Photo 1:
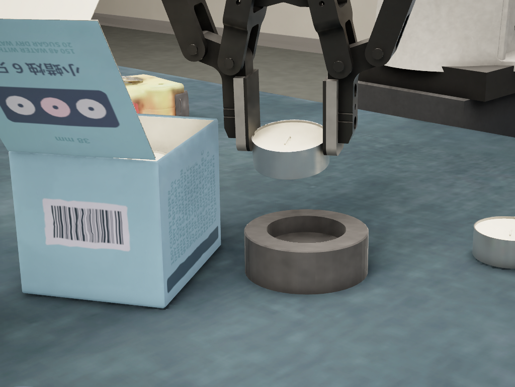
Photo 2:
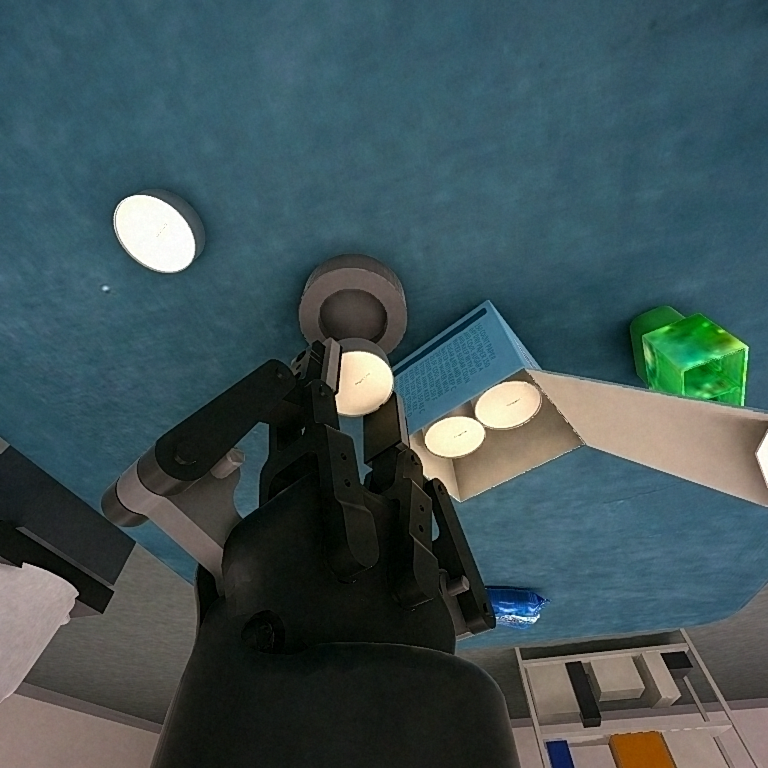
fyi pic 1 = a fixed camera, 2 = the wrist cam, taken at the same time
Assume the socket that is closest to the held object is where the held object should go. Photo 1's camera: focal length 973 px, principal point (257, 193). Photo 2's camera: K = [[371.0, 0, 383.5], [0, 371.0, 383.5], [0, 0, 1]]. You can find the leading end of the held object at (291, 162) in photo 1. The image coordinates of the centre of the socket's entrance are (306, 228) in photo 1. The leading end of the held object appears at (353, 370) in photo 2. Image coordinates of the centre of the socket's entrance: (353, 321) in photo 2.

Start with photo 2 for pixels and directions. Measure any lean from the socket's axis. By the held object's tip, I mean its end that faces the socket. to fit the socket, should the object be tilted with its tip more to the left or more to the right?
right
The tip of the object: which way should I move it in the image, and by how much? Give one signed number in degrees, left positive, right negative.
-7°
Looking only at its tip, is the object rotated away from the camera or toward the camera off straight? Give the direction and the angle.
Away from the camera, 8°
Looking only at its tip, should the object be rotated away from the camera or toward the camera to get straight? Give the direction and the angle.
Toward the camera, 8°
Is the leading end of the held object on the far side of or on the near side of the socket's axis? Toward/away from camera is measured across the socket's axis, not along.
Far side
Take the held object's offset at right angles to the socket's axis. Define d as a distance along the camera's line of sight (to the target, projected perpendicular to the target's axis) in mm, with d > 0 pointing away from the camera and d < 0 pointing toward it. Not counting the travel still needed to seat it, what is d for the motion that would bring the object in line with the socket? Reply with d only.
-11.3
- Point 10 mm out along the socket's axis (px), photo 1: (306, 209)
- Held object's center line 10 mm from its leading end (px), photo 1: (290, 144)
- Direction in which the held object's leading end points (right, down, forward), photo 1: [0.06, 0.88, 0.46]
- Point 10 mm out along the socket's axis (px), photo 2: (352, 330)
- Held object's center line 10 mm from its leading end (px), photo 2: (355, 380)
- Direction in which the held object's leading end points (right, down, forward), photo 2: [-0.16, -0.52, 0.84]
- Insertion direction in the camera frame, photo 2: [-0.02, -0.62, 0.78]
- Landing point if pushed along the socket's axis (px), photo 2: (355, 338)
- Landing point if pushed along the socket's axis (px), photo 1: (291, 222)
